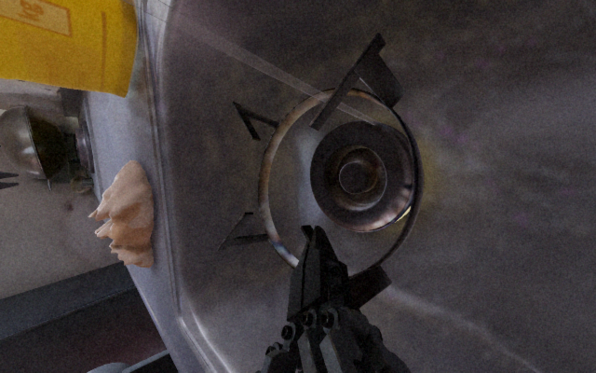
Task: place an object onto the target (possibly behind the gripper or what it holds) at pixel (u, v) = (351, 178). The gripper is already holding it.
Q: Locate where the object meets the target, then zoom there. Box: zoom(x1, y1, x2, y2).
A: zoom(240, 50, 500, 310)
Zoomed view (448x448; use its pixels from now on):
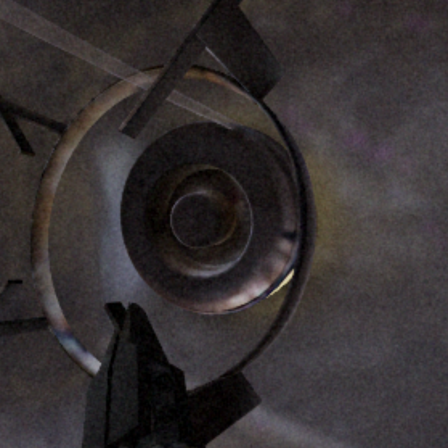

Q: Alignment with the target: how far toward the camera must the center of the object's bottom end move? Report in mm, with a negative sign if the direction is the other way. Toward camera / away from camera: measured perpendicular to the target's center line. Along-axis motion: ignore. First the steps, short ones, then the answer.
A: Leading end at [141, 230], target at [192, 221]
Gap along the axis ≈ 64.1 mm
Pushed straight on, it lands at [192, 220]
Its miss has a component of 0.4 px toward the camera
Scale that way ≈ 1.23 px/mm
Offset = 0.4 / 1.23 = 0.3 mm
Final answer: -0.3

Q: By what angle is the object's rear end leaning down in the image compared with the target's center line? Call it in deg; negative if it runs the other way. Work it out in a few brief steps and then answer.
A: Leading end at [141, 230]
50 mm back along its center line: [83, 220]
If it were straight, that would be at [83, 241]
The difference has a component of 20.8 px up in the image
At about 1.99 px/mm, that's 20.8 / 1.99 = 10.5 mm
Its rear end leans asin(10.5 / 50) = 12° that way, so its leading end points down in the image
Final answer: -12

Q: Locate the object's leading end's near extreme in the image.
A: [314, 196]

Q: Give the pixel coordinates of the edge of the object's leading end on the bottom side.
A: [154, 391]

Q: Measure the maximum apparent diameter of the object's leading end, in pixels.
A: 318 px

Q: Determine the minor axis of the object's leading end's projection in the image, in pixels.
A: 267 px

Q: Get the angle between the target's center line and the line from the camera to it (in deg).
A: 28 deg

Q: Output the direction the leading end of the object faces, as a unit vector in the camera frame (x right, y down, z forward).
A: [0.68, 0.09, 0.73]

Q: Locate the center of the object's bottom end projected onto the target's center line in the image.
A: [141, 231]
